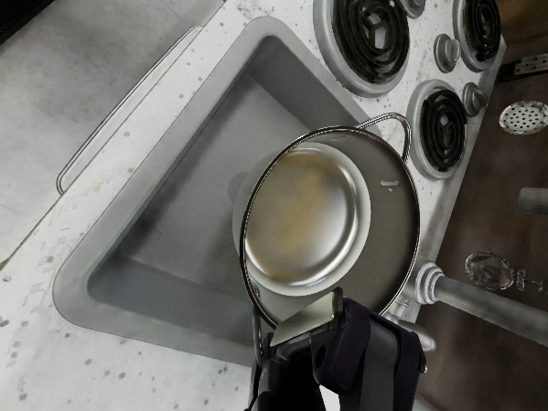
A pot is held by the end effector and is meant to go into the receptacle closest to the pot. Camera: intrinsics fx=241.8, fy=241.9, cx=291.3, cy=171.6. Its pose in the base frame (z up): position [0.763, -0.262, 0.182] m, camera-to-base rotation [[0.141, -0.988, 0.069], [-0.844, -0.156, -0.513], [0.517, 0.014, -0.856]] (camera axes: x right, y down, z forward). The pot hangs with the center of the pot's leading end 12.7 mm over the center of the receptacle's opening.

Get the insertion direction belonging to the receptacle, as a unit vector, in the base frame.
[0.00, 0.00, -1.00]

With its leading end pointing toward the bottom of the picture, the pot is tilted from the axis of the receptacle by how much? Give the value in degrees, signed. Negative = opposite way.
-3

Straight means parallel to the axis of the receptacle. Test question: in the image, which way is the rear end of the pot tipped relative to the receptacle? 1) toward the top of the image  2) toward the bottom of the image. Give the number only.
2

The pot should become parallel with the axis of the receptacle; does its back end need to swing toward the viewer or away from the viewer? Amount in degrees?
Away, 7 degrees

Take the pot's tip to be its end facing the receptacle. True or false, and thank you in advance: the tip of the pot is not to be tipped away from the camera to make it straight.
True

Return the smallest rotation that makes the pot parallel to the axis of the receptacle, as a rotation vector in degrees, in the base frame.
[7, 2, 0]

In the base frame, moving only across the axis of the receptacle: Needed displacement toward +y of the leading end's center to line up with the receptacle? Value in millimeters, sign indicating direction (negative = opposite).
+20.8

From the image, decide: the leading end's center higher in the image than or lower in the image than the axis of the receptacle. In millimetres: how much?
Lower, 10.3 mm

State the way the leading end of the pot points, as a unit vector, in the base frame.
[0.03, -0.13, -0.99]

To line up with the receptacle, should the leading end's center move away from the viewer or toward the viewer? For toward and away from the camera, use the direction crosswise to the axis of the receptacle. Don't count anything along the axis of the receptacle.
Toward

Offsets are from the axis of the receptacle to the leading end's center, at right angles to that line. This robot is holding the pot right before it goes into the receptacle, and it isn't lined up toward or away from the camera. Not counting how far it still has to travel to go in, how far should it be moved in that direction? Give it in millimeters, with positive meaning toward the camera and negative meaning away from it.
+22.3 mm

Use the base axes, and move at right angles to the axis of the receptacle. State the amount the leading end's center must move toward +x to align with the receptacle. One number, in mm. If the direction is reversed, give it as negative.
+13.1

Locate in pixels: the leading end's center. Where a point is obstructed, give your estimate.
[301, 215]

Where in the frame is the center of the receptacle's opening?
[275, 195]

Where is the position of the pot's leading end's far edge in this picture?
[350, 227]

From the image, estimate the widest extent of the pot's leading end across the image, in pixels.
128 px

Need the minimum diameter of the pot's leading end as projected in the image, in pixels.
110 px

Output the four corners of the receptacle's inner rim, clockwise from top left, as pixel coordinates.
[270, 27], [378, 142], [279, 356], [73, 297]

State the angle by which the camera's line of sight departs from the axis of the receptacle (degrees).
28 degrees

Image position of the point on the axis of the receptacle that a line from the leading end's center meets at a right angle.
[282, 196]

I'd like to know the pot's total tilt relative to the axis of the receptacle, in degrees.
7 degrees
